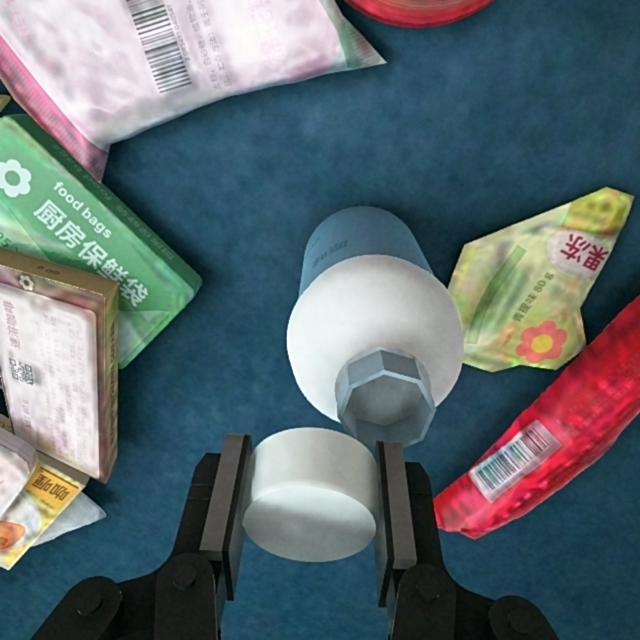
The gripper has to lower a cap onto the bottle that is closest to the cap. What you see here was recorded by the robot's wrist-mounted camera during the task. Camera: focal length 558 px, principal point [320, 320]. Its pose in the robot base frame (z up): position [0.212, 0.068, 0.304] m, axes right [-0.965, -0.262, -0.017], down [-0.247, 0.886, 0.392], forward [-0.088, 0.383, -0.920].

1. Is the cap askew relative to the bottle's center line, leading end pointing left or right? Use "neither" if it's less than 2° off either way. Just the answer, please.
Right
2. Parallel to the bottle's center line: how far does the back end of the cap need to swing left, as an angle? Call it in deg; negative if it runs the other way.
-3
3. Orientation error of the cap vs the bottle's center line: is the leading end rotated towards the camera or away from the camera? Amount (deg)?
Towards, 15°
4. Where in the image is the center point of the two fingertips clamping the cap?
[311, 474]
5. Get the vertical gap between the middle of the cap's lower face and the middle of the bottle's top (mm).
20.0 mm
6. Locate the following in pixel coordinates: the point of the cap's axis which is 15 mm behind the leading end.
[309, 518]
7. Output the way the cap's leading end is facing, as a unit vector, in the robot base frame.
[0.04, -0.25, -0.97]
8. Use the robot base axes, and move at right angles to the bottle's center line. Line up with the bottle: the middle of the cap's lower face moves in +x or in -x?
-x
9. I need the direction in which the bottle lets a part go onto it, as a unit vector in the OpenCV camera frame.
[0.02, -0.39, 0.92]
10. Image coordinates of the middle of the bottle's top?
[386, 413]
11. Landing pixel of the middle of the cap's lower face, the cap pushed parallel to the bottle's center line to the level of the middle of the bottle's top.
[314, 429]
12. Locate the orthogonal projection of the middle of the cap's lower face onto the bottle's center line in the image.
[393, 453]
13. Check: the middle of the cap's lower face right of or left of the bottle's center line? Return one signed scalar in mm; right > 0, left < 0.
-22.6
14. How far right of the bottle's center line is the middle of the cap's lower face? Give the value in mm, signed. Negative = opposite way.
-22.6
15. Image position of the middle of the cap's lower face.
[313, 470]
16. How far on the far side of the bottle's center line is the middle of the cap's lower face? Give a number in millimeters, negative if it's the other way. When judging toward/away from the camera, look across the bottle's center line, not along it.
4.6
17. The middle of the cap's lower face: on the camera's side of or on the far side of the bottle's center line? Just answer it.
Far side
